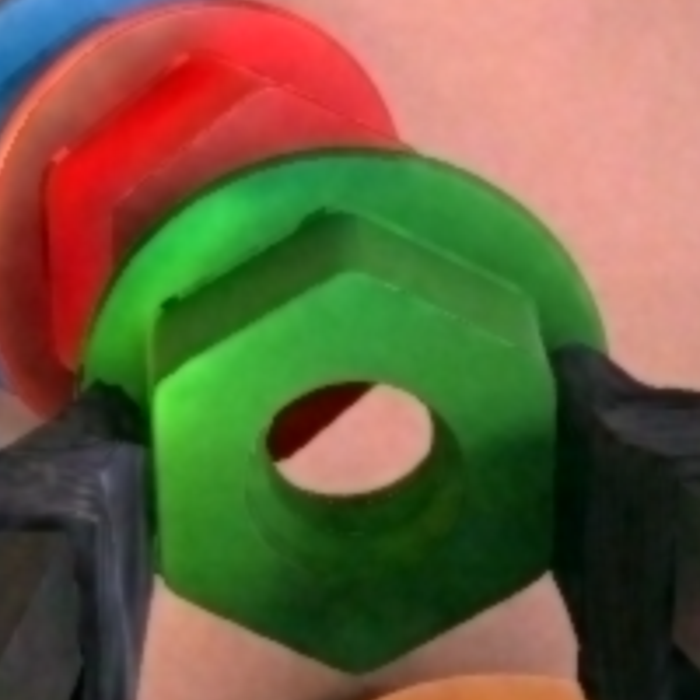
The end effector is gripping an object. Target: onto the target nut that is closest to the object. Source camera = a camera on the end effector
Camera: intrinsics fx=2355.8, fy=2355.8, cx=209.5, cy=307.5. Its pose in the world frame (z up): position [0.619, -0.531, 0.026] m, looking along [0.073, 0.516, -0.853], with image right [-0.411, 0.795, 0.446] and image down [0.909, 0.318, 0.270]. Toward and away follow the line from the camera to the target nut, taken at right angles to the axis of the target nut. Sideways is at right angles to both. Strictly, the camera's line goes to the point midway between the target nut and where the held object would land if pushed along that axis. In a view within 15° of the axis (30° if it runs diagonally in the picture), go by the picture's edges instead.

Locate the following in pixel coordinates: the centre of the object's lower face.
(342, 393)

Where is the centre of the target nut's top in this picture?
(277, 281)

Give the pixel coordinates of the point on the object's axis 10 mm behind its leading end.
(351, 460)

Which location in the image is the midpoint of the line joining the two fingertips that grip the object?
(342, 427)

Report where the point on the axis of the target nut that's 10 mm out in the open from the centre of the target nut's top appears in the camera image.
(351, 322)

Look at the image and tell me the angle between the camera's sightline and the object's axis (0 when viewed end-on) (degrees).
24.1

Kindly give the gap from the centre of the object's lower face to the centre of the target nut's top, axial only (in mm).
8.4

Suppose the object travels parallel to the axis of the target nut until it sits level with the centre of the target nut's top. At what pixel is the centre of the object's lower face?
(280, 356)

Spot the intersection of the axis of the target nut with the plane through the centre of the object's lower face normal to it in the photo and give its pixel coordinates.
(339, 315)

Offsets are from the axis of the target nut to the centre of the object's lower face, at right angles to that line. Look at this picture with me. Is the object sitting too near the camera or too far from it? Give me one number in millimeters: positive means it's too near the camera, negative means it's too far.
-3.3 mm

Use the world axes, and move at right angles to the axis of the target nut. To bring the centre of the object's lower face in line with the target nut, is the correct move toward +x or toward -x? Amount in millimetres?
4.6 mm -x

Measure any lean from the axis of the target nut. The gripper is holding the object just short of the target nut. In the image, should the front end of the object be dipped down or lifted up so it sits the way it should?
down

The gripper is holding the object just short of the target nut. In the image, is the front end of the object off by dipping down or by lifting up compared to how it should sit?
up

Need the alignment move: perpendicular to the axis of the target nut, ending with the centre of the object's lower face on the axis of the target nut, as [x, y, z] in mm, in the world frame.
[-4.6, -2.7, 0.0]

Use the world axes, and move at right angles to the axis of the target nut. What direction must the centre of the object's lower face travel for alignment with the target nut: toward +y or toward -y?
-y

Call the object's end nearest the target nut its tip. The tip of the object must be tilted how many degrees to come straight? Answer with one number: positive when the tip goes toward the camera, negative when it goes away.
+19.8°

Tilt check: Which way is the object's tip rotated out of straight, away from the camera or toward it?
The tip is rotated 19.8° away from the camera.

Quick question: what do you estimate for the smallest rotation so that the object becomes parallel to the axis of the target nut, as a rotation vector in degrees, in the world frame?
[-21, -16, 0]

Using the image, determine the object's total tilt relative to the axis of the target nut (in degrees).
26.5
